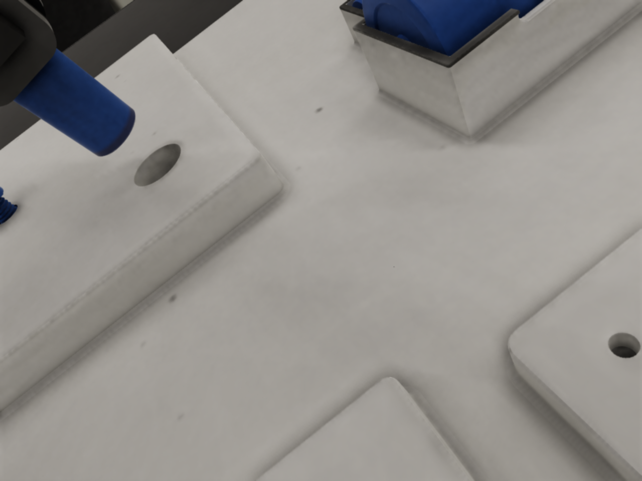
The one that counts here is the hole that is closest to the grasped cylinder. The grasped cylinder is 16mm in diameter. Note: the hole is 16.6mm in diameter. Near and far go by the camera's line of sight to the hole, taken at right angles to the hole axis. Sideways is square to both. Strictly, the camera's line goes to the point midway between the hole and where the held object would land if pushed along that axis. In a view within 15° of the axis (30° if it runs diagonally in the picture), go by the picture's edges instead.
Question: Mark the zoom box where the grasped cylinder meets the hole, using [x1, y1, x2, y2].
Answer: [30, 20, 240, 230]
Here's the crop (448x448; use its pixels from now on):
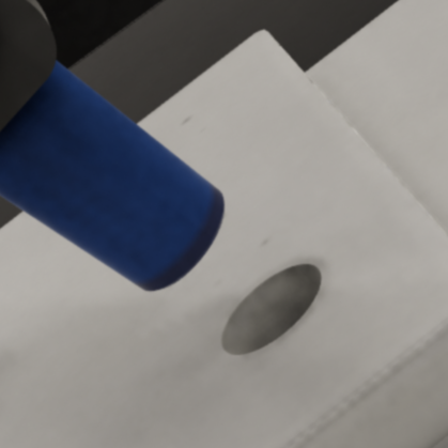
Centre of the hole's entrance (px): (270, 307)
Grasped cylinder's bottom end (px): (183, 241)
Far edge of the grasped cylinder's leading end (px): (165, 223)
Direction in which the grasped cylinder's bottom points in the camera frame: [0.50, 0.43, 0.75]
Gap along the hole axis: 14.1 mm
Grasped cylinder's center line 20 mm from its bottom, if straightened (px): (53, 111)
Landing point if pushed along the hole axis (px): (259, 316)
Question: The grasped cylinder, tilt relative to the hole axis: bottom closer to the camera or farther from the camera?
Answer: Farther
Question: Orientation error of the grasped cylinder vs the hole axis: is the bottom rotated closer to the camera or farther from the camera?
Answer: Farther
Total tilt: 10 degrees
